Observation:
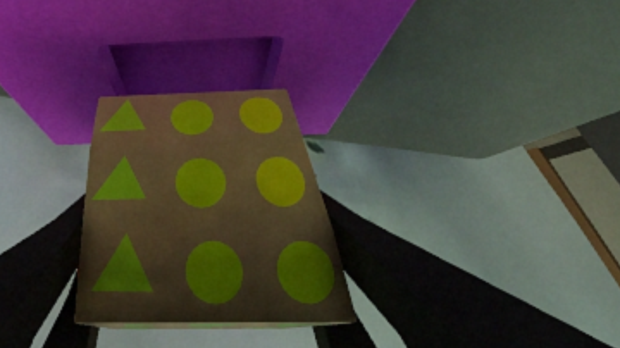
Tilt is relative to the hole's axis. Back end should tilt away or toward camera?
away
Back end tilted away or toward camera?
toward
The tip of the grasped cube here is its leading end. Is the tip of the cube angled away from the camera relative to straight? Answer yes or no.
yes
